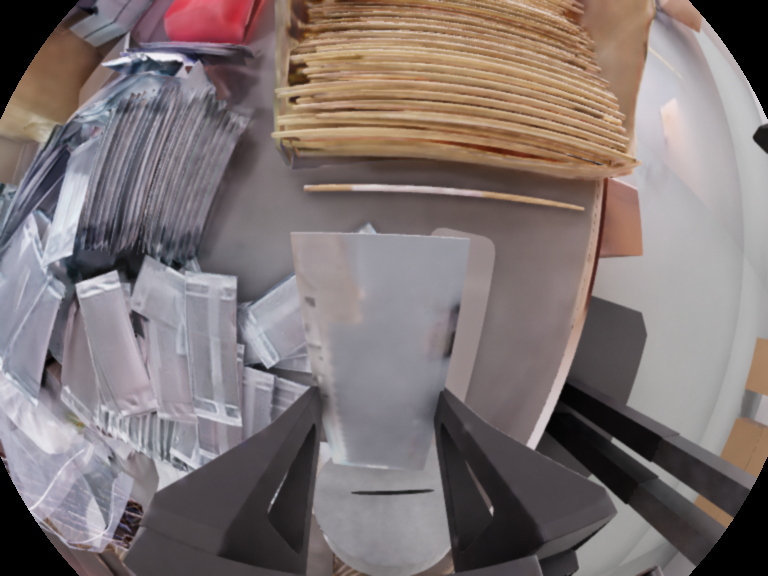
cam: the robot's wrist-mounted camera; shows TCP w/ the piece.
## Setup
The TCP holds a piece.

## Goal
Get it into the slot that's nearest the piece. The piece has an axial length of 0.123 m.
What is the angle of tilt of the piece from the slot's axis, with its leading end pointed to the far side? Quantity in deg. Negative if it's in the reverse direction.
+6
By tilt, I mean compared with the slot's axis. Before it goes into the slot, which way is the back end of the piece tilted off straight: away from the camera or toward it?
The back end is tilted 6° toward the camera.
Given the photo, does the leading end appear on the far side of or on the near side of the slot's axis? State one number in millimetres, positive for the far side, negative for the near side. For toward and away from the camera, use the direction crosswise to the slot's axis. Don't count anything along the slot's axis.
+1.9
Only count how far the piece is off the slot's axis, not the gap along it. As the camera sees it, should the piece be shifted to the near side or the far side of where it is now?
the near side
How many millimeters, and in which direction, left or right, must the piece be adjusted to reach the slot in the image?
8.8 mm, right
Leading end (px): [378, 467]
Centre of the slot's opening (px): [392, 492]
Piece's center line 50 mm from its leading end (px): [377, 414]
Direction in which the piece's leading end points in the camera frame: [-0.01, 0.88, 0.47]
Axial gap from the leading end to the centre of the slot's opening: 26.1 mm
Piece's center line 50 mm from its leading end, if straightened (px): [378, 404]
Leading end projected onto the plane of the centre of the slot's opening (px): [378, 489]
